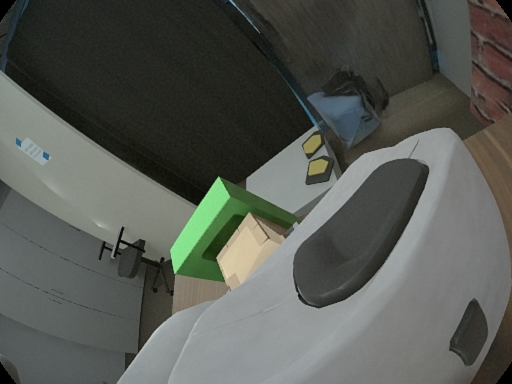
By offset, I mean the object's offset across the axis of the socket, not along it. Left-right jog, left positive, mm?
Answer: 12.3 mm

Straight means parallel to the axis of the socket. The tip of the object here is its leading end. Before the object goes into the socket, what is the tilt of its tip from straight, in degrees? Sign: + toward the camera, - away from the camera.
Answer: -6°

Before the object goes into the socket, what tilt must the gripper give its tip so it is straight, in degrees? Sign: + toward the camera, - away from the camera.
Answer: +6°
